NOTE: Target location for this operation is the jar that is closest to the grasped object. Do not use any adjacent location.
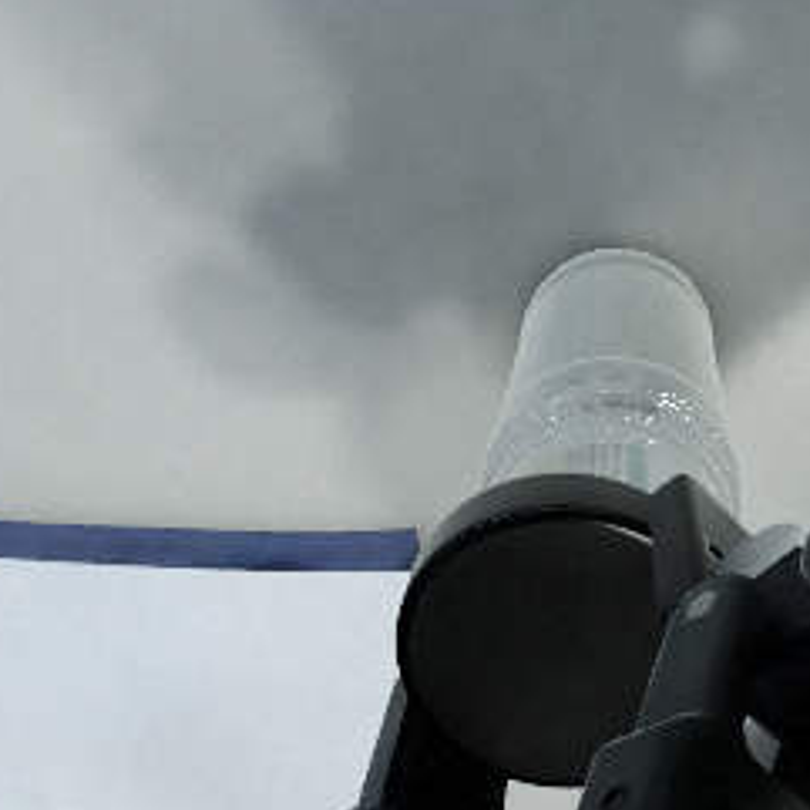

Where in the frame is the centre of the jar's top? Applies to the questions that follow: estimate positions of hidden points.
(608, 539)

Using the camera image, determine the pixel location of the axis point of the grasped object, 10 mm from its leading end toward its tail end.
(564, 650)

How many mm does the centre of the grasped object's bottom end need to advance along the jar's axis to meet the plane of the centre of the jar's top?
21 mm

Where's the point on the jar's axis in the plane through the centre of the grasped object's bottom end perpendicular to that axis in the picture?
(606, 609)

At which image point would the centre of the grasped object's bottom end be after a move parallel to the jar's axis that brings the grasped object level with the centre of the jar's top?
(573, 547)

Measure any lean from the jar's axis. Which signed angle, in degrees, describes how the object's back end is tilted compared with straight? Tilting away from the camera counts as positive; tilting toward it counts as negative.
-6°

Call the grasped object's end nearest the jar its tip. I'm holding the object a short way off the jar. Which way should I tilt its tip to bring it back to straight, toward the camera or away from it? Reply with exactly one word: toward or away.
toward

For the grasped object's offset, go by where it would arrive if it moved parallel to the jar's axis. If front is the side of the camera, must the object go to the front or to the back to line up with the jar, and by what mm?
To the front, 2 mm.

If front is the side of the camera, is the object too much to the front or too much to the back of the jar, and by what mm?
Too much to the back, 2 mm.

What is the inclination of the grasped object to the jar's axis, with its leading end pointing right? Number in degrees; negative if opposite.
-1

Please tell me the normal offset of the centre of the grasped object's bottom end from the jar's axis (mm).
6
